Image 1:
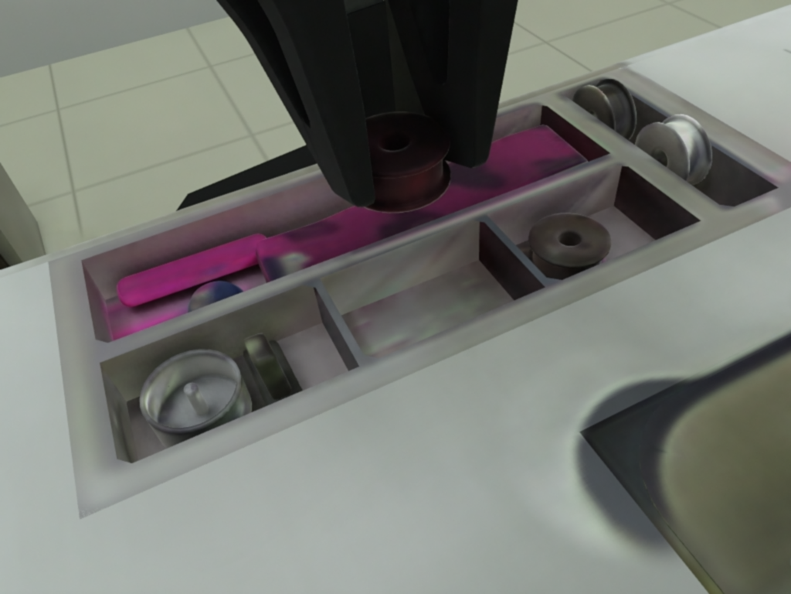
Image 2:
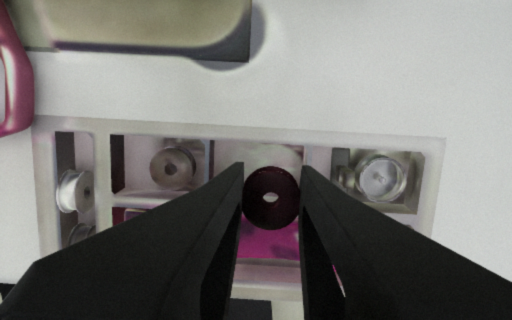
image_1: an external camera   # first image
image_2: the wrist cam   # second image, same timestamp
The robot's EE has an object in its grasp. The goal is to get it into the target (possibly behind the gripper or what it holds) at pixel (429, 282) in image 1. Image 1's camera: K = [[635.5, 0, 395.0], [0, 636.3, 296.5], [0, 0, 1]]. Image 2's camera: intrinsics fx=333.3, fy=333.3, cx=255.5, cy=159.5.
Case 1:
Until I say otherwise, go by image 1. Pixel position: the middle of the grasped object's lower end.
[397, 179]
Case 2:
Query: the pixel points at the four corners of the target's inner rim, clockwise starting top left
[319, 278], [479, 216], [545, 287], [367, 363]
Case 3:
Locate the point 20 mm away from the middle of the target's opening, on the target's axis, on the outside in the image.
[425, 215]
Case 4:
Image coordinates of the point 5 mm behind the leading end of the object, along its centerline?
[395, 157]
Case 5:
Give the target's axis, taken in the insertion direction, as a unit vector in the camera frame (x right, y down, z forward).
[0.08, 0.69, 0.72]
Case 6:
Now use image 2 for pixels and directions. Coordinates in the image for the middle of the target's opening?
[257, 174]
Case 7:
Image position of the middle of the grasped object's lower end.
[270, 194]
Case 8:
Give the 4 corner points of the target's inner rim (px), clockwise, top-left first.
[209, 139], [308, 145], [303, 208], [207, 202]
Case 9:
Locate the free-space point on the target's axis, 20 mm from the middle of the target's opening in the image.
[255, 185]
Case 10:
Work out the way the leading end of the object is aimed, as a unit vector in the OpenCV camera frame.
[0.03, -0.18, 0.98]
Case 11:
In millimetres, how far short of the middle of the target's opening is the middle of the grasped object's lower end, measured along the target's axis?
32 mm
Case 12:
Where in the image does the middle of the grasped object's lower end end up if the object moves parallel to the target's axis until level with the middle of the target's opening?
[269, 174]
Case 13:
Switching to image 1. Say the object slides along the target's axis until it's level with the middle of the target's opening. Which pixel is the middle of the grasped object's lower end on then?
[408, 292]
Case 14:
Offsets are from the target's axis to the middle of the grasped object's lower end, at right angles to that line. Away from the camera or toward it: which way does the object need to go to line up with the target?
away
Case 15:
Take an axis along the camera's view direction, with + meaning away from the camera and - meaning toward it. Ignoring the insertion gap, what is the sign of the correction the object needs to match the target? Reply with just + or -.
+
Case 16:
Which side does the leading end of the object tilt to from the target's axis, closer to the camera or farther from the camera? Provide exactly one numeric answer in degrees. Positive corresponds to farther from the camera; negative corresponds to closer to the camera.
0
